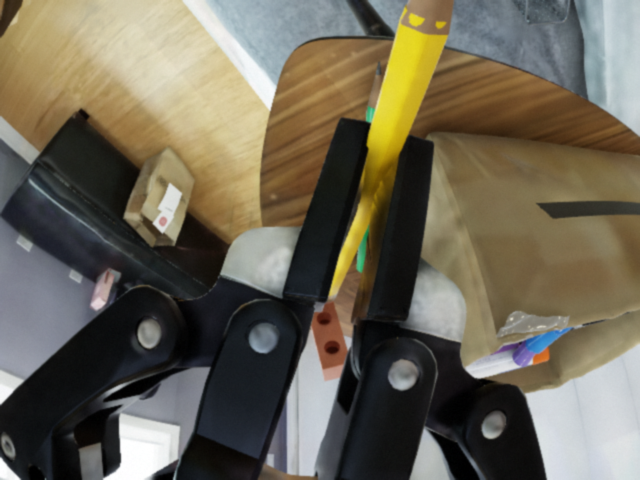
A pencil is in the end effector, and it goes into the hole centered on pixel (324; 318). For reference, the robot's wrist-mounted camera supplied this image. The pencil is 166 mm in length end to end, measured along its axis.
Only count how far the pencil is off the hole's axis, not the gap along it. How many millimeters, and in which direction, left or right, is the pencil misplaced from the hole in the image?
2.5 mm, right
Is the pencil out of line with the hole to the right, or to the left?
right
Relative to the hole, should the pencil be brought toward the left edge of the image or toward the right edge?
It should be brought toward the left edge.
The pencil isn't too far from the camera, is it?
Yes, it is.
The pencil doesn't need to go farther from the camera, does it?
No, it doesn't.
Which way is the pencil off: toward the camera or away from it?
Away from the camera, 6.6 mm.
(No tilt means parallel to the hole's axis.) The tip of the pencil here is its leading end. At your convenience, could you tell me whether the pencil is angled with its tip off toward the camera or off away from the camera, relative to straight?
Away
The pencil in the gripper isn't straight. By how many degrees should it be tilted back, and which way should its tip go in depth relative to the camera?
12°, tip toward the camera
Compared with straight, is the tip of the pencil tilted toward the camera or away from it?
The tip is tilted 12° away from the camera.
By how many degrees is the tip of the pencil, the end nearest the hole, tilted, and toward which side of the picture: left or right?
6° to the left
